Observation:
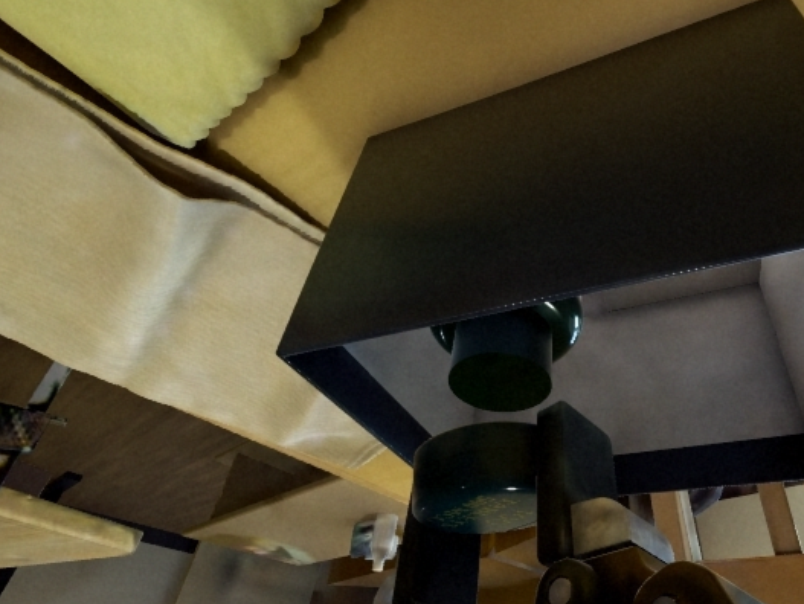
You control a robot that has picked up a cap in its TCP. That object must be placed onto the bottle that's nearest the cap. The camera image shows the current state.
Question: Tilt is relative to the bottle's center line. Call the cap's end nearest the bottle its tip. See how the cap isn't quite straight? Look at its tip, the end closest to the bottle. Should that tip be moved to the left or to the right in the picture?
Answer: Right
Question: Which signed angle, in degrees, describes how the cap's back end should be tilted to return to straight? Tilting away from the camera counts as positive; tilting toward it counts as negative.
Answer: -4°
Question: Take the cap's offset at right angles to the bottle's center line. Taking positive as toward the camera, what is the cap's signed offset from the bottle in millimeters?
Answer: +5.3 mm
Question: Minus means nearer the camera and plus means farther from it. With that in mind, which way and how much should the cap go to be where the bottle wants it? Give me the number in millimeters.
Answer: +5.3 mm
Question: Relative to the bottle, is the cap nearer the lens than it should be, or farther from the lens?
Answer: Nearer
